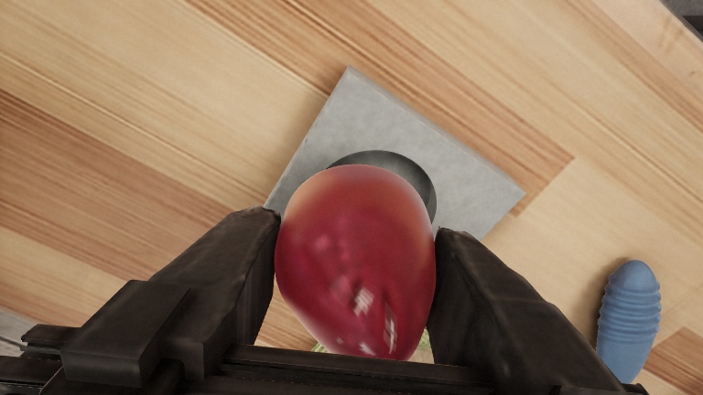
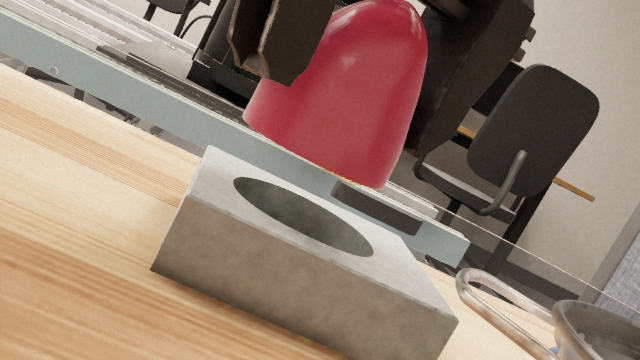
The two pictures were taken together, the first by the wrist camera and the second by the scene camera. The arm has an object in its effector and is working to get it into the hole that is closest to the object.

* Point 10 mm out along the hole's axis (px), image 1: (373, 224)
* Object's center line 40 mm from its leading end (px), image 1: (352, 338)
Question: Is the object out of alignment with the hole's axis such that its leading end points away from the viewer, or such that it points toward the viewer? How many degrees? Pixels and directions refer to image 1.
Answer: 0°
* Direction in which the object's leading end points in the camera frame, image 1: [0.02, -0.45, 0.89]
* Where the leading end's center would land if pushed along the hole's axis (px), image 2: (284, 206)
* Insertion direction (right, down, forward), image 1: [0.02, -0.44, 0.90]
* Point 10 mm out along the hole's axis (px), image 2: (321, 182)
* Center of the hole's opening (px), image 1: (372, 209)
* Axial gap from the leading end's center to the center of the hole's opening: 16.8 mm
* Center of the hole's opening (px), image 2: (304, 214)
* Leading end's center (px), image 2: (313, 151)
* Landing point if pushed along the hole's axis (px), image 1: (355, 203)
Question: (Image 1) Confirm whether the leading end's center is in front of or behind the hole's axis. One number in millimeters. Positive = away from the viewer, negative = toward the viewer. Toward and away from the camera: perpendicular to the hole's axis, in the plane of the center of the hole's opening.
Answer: -2.8
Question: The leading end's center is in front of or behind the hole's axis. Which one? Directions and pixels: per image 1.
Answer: In front
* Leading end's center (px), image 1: (355, 229)
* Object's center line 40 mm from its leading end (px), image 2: (384, 13)
